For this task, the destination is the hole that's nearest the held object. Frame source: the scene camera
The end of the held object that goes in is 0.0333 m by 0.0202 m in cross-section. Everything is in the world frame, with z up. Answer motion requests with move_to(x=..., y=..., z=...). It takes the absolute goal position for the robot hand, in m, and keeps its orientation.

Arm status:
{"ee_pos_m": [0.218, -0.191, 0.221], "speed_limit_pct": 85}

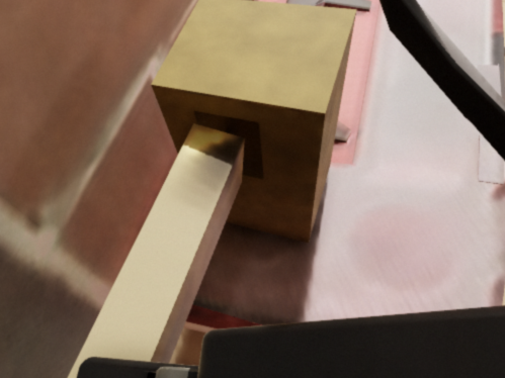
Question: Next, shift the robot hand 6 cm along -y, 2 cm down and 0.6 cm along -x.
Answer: move_to(x=0.212, y=-0.251, z=0.201)
